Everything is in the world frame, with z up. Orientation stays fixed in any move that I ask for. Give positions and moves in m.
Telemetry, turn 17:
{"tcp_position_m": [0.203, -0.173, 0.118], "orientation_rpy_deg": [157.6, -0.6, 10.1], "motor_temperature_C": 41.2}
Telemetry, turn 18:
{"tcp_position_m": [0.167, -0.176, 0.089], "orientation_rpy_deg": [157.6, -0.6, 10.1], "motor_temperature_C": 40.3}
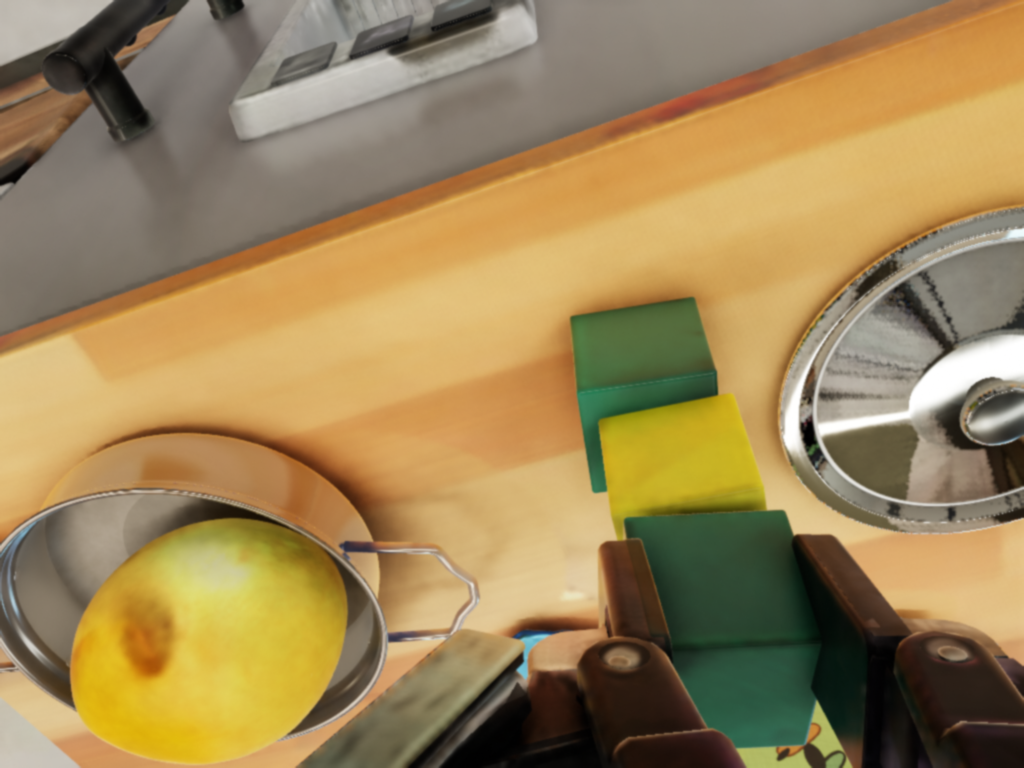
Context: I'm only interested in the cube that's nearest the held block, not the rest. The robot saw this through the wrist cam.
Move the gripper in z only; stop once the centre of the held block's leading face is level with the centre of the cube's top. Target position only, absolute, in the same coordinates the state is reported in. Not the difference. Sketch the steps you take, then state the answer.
Now at [0.167, -0.176, 0.089]
Move by [0.000, 0.000, -0.005]
x: 0.167 + 0.000 = 0.167
y: -0.176 + 0.000 = -0.176
z: 0.089 - 0.005 = 0.084
So: [0.167, -0.176, 0.084]

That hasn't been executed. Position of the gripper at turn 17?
[0.203, -0.173, 0.118]

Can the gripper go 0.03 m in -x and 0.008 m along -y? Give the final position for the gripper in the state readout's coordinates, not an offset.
[0.137, -0.184, 0.089]
